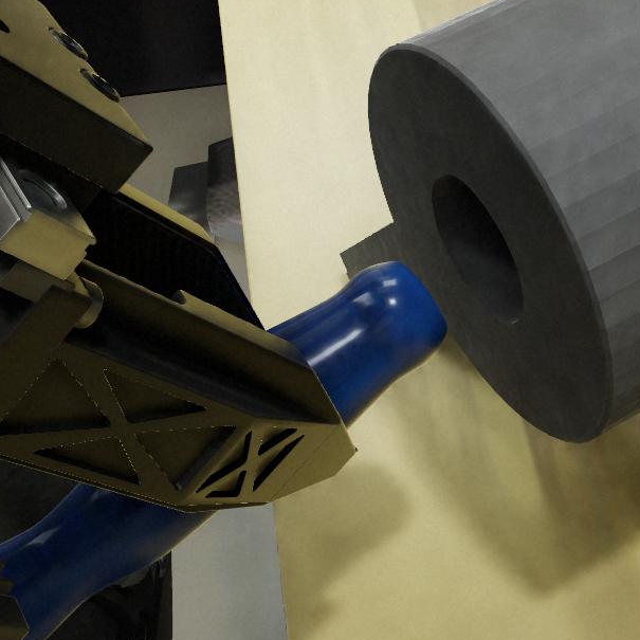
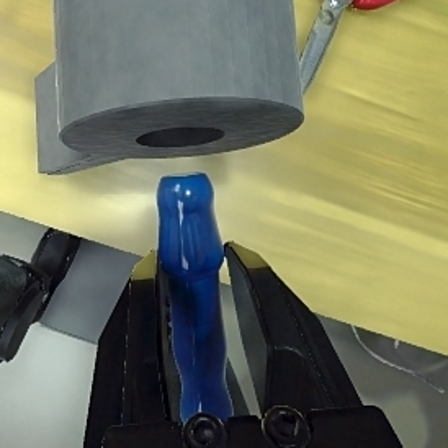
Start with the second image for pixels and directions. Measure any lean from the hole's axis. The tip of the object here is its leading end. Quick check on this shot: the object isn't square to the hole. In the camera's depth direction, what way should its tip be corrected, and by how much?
Away from the camera, 12°
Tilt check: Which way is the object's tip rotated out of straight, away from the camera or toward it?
The tip is rotated 12° toward the camera.
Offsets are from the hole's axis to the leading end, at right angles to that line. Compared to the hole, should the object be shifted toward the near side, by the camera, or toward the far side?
Toward the near side, 3.9 mm.
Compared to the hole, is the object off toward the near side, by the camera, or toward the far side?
Toward the far side, 3.9 mm.
